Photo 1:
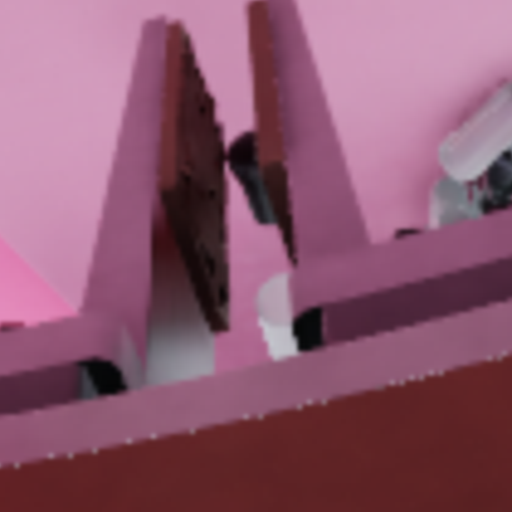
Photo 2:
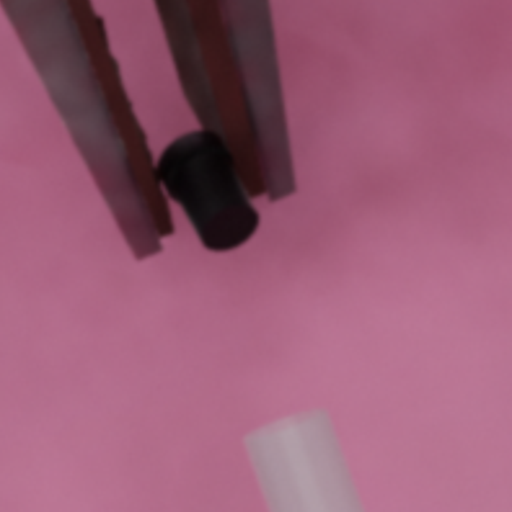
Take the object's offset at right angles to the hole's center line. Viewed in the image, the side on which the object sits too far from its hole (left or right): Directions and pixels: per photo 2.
Right
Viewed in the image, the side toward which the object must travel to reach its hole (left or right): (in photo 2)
Left
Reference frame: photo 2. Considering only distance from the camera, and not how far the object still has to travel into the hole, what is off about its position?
It is too far from the camera
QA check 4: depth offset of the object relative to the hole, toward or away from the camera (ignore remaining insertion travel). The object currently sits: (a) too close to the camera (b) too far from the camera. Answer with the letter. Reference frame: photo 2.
b
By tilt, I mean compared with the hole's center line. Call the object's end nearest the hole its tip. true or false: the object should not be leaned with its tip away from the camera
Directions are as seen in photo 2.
false
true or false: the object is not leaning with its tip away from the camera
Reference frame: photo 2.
true
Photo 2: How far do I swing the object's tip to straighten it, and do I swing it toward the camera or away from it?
21.5°, away from the camera
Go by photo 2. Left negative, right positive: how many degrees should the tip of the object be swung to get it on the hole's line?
-7.0°
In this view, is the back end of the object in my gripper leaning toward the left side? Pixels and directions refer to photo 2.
Yes
